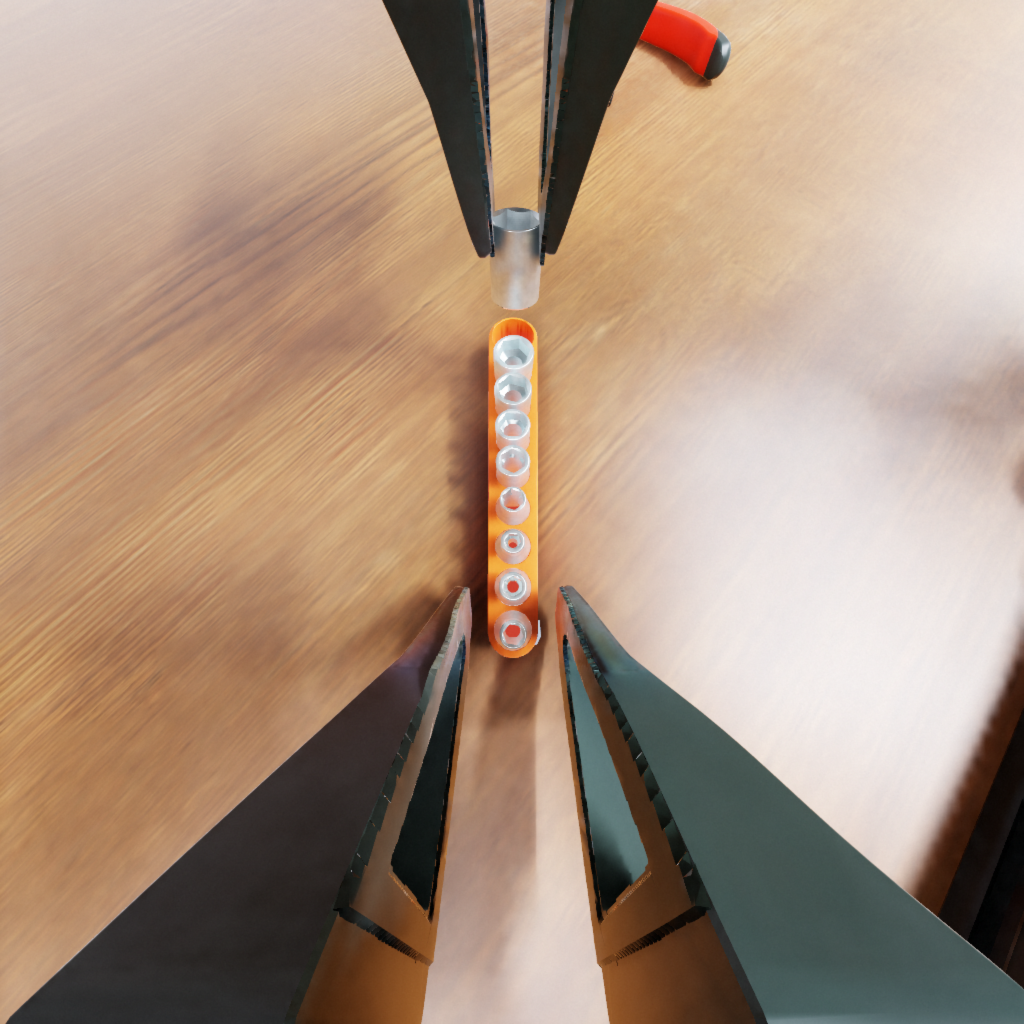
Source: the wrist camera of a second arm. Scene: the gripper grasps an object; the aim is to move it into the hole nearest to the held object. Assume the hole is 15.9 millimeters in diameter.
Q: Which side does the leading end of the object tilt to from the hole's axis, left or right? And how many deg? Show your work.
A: Leading end at [514, 297]
20 mm back along its center line: [516, 220]
If it were straight, that would be at [515, 231]
The difference has a component of 0.7 px right
At about 3.63 px/mm, that's 0.7 / 3.63 = 0.2 mm
Its top leans asin(0.2 / 20) = 1° that way, so its leading end points left
=> Left, 1 degree
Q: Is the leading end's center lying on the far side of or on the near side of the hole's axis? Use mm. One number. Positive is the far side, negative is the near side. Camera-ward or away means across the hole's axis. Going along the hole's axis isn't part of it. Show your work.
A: Leading end at [514, 297], hole at [512, 335]
Gap along the axis ≈ 16.7 mm
Pushed straight in, it lands at [514, 336]
Its miss has a component of 0.6 px to the near side
Scale that way ≈ 2.17 px/mm
Offset = 0.6 / 2.17 = 0.3 mm
=> -0.3
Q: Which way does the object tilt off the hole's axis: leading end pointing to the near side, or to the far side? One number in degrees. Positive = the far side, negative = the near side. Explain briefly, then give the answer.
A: Leading end at [514, 297]
20 mm back along its center line: [516, 220]
If it were straight, that would be at [515, 231]
The difference has a component of 13.5 px to the far side
At about 2.72 px/mm, that's 13.5 / 2.72 = 5.0 mm
Its top leans asin(5.0 / 20) = 14° that way, so its leading end points to the near side
=> -14
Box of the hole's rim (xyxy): [492, 319, 533, 353]
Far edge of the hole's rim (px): [513, 318]
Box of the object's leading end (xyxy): [491, 284, 538, 311]
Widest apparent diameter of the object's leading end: 47 px
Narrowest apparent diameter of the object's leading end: 26 px
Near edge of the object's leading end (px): [514, 311]
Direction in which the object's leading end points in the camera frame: [-0.02, 0.48, 0.88]
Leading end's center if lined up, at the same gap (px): [513, 296]
